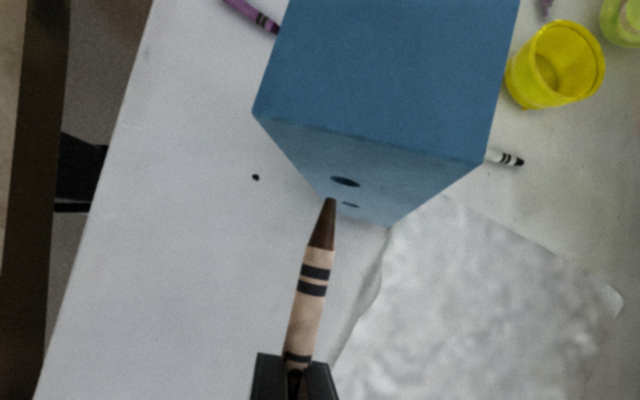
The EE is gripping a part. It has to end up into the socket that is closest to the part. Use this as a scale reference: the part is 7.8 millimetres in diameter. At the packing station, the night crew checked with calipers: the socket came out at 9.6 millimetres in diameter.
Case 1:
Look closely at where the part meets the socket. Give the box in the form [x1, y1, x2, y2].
[260, 110, 450, 300]
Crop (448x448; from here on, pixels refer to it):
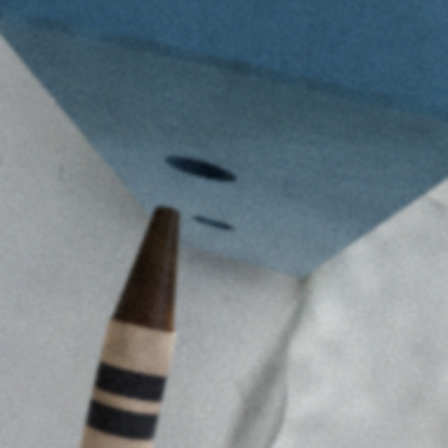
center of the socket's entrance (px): [200, 169]
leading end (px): [168, 208]
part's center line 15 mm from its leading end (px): [140, 337]
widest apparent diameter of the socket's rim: 75 px
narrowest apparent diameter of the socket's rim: 15 px
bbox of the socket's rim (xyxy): [164, 156, 236, 181]
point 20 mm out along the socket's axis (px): [156, 320]
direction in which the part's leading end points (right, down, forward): [0.22, -0.97, 0.13]
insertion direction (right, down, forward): [0.29, -0.95, 0.12]
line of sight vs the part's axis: 82°
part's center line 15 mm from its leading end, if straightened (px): [130, 334]
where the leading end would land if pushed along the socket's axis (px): [185, 150]

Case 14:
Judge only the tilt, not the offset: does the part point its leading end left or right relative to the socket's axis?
left

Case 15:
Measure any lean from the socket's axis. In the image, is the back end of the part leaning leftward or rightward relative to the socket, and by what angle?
Rightward, 4°

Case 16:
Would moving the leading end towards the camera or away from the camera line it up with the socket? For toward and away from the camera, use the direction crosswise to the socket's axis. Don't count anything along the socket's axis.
away

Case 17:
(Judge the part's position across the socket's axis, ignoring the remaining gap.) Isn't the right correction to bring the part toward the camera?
No
